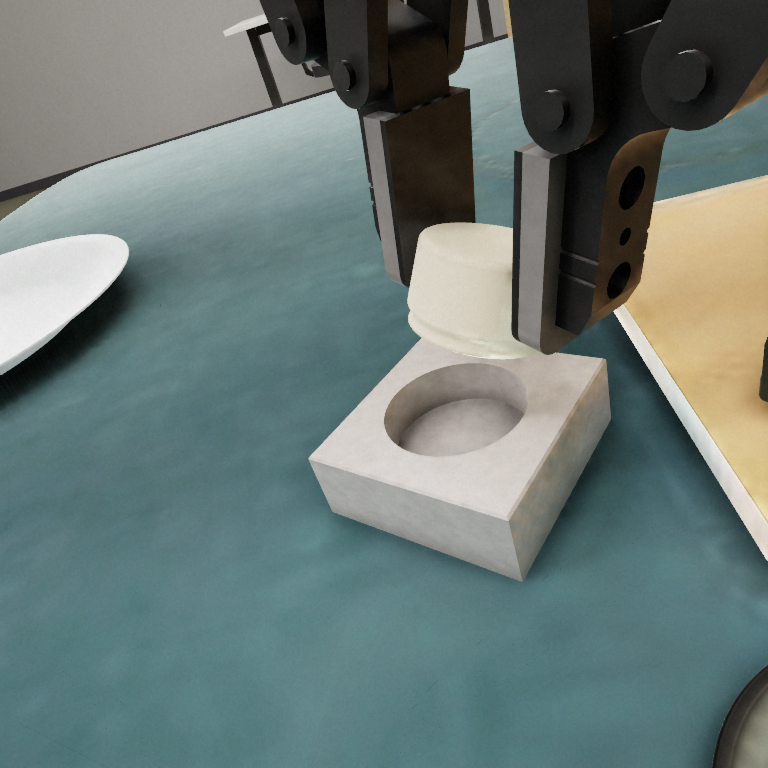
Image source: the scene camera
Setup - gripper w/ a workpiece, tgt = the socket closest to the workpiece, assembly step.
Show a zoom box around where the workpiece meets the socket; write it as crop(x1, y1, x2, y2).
crop(290, 170, 630, 510)
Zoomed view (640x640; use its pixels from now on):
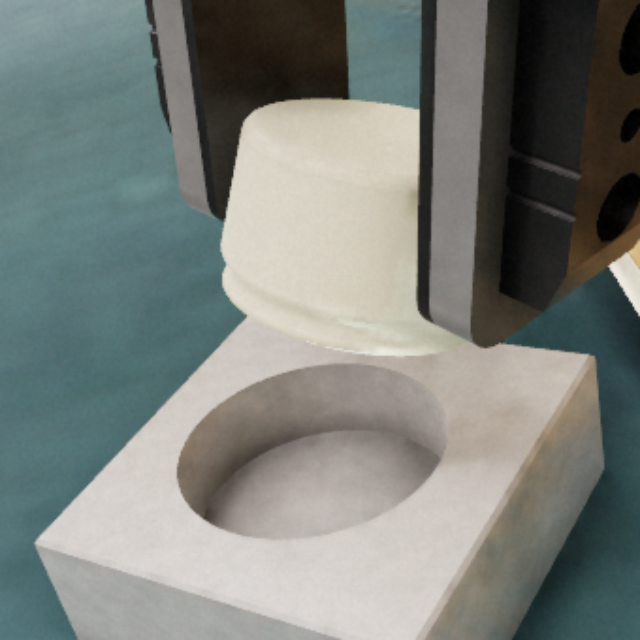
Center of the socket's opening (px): (309, 444)
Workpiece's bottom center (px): (352, 297)
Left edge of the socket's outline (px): (176, 474)
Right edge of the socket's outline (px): (445, 412)
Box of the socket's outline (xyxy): [177, 363, 447, 539]
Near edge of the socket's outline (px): (326, 534)
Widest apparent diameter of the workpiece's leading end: 267 px
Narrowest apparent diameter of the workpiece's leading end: 102 px
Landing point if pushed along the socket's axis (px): (378, 418)
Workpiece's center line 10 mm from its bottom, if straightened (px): (335, 220)
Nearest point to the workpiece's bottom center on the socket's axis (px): (277, 324)
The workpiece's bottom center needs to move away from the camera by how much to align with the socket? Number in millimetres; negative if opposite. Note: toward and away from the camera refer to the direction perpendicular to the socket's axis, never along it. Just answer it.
-1.8
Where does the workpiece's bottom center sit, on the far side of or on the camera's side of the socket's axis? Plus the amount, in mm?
1.8 mm to the far side
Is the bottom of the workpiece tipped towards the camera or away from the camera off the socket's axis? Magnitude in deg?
6 degrees towards
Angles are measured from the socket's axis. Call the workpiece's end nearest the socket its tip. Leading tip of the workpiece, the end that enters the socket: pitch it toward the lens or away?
Away
